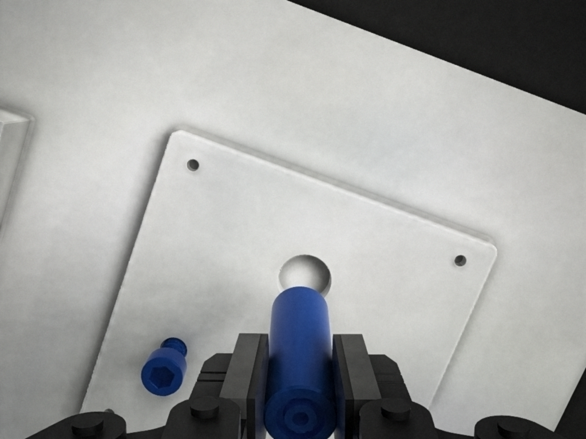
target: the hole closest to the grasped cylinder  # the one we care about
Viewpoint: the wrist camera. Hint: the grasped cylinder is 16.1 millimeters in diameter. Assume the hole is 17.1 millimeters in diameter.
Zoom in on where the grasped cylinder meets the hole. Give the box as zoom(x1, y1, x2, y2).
zoom(200, 199, 440, 439)
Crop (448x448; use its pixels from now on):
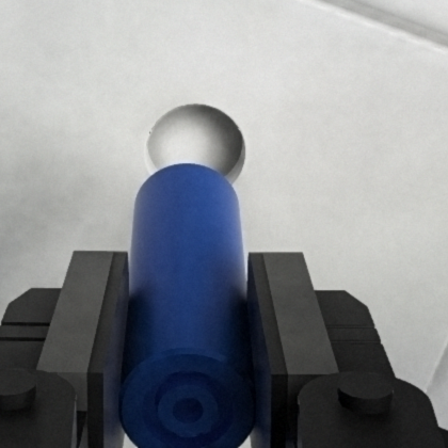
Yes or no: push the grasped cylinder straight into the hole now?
No. Tilt the grasped cylinder's rear end 7.5° toward the viewer, pivoting on its leading end. Shift the grasped cylinder 1.6 mm to the right and 0.9 mm toward the viewer. Then guide it straight in.
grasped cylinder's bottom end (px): [186, 209]
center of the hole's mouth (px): [195, 152]
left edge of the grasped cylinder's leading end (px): [134, 210]
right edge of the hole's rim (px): [245, 151]
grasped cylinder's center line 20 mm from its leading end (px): [187, 277]
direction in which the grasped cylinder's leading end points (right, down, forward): [0.01, -0.33, 0.94]
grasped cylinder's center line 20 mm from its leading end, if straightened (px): [187, 260]
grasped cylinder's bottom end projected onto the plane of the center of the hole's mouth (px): [185, 157]
